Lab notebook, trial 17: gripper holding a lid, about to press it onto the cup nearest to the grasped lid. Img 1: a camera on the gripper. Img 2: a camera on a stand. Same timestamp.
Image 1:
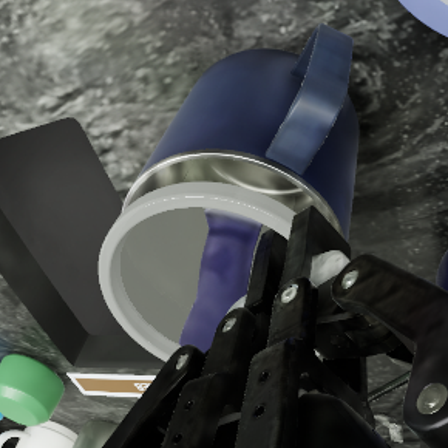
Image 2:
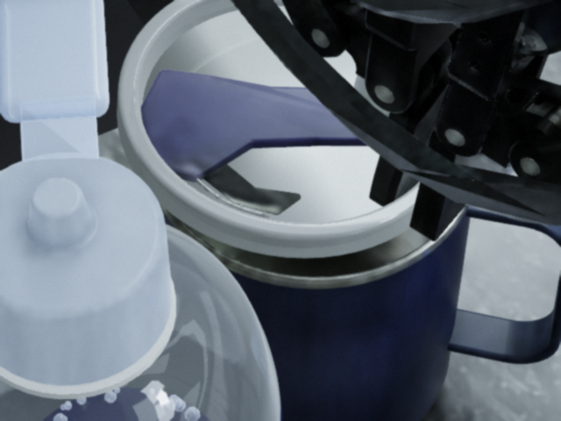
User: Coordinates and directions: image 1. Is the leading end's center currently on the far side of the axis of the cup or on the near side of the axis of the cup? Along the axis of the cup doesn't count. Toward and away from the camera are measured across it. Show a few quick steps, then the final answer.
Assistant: Image 1: leading end at [219, 286], cup at [229, 252]
Image 2: leading end at [290, 118], cup at [313, 147]
Let g be the gap along the axis, d the offset away from image 1's camera, and s the offset to the right in image 1
s ≈ 0.9 mm
In image 1 it looks 13.2 mm out along the axis: 0.71 g + 0.71 d = 13.2
In image 2 it looks -6.2 mm across the axis (right is positive): -1.0 d - 0.03 s = -6.2
Solving: g = 12.4 mm, d = 6.2 mm
Final answer: far side
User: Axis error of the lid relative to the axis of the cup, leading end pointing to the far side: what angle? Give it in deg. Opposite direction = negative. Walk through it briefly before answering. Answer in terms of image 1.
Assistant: If it were straight, the lid would be seen about 49° from end-on
It's seen about 44° from end-on
Its rear end leans 49 - 44 = 5° to the near side, so its leading end points to the far side
Final answer: 5
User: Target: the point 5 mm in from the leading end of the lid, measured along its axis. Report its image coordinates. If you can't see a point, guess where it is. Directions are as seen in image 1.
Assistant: [216, 295]
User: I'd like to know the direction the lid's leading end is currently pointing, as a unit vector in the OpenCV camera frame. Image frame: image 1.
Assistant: [0.25, -0.65, 0.72]
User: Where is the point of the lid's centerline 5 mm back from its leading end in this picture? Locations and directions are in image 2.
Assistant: [292, 105]
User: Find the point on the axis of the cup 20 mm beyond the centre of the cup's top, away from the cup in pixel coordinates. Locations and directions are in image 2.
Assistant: [315, 98]
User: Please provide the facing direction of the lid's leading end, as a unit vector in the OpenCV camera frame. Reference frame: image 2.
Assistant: [-0.10, 0.61, 0.79]
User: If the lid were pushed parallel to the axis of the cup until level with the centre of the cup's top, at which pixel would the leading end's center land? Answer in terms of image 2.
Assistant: [289, 149]
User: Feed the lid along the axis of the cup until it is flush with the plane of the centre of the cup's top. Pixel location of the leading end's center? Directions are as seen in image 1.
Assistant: [227, 263]
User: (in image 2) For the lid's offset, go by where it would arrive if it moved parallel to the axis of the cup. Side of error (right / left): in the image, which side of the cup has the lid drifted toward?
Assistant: Left
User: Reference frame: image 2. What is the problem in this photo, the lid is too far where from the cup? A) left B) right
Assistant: A
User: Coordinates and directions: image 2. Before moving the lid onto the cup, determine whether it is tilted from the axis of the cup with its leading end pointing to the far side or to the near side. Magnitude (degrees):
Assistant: 0 degrees
